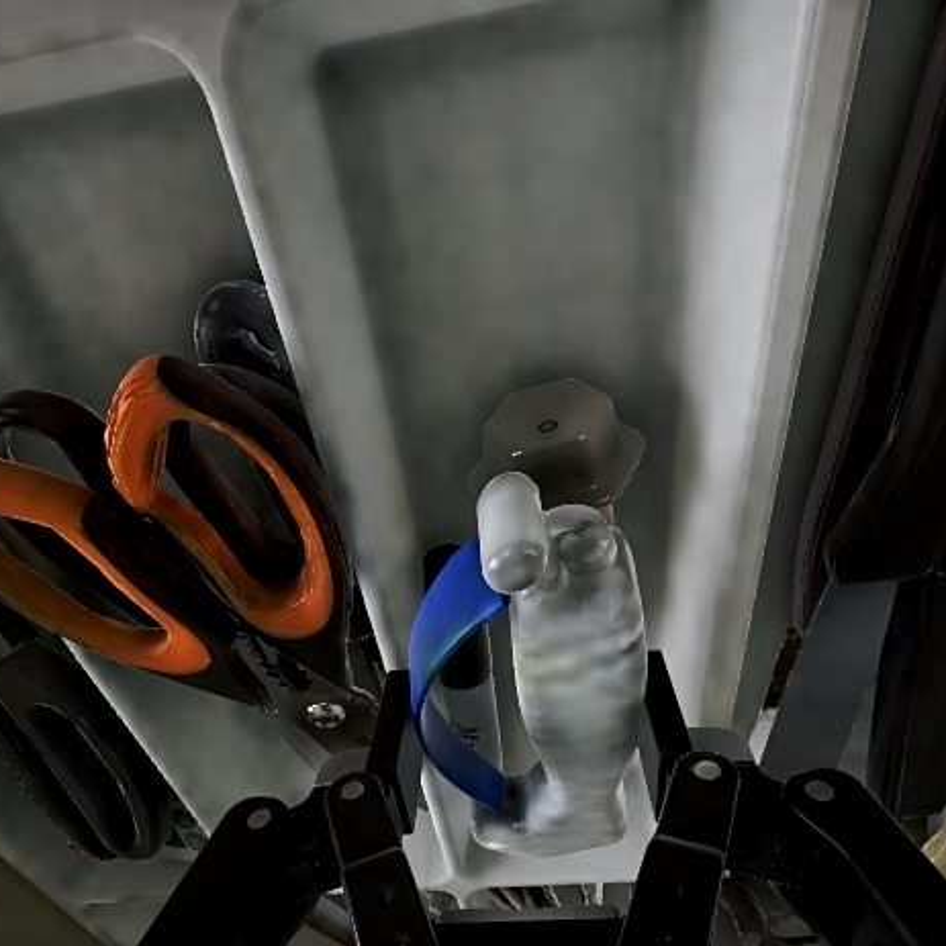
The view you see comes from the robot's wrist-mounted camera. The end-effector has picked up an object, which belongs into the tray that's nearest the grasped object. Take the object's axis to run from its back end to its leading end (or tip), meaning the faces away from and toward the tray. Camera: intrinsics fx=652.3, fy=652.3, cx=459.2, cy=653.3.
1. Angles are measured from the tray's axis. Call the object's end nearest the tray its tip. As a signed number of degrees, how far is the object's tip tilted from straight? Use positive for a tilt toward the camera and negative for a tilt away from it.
+8.5°
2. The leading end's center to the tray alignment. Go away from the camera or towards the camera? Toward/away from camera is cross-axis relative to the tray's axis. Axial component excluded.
towards
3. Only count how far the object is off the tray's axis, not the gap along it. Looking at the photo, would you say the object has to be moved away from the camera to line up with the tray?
No
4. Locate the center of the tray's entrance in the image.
(551, 640)
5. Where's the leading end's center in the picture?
(523, 682)
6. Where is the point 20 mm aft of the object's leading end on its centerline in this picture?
(525, 746)
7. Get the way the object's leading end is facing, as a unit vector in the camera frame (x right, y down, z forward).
[0.03, -0.78, 0.63]
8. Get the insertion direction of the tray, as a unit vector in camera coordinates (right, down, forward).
[0.04, -0.68, 0.74]
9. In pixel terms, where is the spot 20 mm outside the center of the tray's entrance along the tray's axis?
(556, 691)
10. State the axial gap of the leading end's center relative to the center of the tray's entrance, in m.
0.013 m
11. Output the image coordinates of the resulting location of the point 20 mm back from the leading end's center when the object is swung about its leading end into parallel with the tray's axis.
(525, 739)
